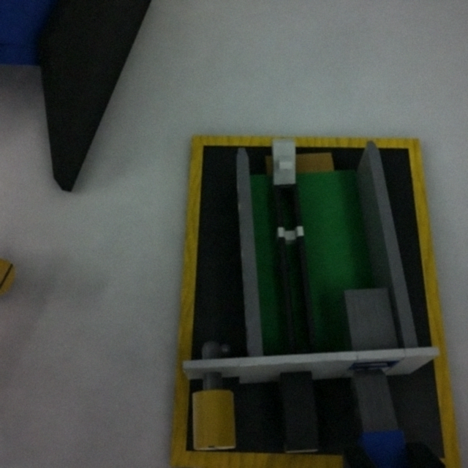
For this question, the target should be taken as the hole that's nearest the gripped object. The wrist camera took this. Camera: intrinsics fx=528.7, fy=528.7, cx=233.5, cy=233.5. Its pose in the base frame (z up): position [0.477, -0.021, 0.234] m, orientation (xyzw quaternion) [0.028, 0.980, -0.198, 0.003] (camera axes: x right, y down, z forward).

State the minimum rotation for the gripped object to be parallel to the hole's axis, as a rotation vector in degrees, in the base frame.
[-11, 0, 0]

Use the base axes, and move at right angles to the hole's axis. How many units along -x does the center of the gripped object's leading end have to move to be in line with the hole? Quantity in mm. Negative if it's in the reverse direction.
+3

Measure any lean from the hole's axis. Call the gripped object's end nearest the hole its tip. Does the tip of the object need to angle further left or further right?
Further right

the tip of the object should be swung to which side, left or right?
right

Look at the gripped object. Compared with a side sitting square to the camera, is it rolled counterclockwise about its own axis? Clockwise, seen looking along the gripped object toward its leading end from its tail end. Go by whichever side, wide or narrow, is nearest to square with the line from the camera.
No

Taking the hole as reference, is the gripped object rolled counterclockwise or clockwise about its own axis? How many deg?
1° counterclockwise

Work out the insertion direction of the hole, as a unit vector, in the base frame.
[0.00, -1.00, -0.04]

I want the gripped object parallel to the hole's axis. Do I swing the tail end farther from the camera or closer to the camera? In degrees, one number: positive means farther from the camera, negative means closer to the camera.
+10

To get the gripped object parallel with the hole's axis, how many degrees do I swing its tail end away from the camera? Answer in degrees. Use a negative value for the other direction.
+10
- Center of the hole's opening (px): (373, 365)
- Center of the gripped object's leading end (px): (366, 372)
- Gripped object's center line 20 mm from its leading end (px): (377, 426)
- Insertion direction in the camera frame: [-0.05, -0.91, 0.42]
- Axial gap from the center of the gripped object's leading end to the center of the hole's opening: 2 mm
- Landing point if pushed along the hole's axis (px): (365, 366)
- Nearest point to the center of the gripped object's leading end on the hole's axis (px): (374, 371)
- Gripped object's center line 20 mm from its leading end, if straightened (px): (375, 428)
